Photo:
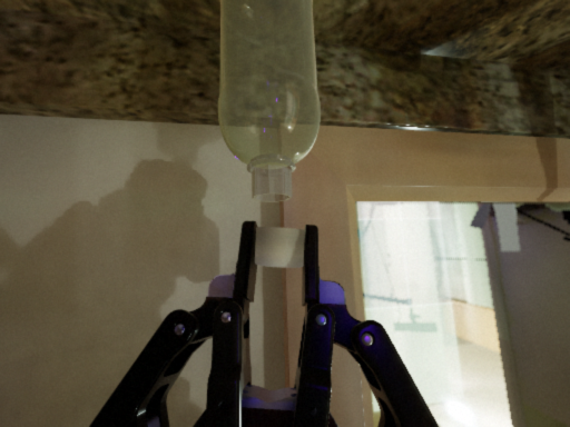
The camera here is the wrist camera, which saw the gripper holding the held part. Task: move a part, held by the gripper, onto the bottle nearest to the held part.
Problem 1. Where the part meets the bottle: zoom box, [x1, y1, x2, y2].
[200, 170, 320, 290]
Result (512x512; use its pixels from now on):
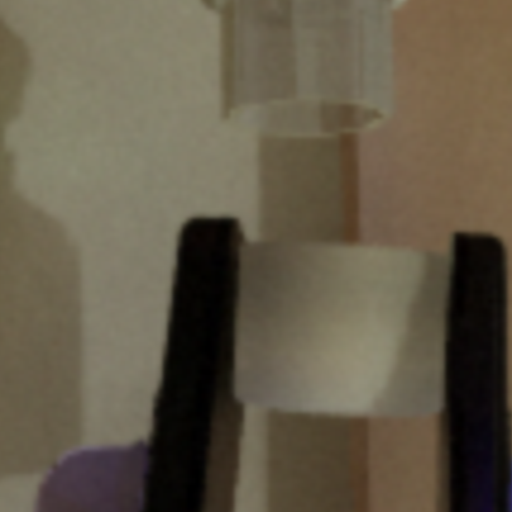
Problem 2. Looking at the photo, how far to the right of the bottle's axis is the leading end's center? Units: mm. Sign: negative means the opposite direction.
4.5
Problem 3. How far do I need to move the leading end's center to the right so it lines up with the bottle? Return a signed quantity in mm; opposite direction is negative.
-4.5
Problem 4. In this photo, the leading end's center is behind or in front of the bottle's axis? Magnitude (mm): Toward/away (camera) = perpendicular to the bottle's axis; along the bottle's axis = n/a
Can't tell exactly from this view: probably between 6.0 mm in front and 6.0 mm behind. I'd look again from closer, or from another side.
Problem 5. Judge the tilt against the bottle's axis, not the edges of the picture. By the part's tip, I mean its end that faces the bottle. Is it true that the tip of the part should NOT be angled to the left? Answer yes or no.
no
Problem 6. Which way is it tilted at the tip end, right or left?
right
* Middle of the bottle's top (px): (308, 118)
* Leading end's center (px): (347, 252)
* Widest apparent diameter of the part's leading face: 223 px
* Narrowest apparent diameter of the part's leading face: 17 px
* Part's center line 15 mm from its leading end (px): (340, 372)
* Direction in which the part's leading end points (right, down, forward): [0.06, -0.99, 0.14]
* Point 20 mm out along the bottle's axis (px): (312, 268)
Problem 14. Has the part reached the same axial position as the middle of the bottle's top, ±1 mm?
No
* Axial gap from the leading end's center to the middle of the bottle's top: 18.4 mm
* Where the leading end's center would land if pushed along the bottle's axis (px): (342, 111)
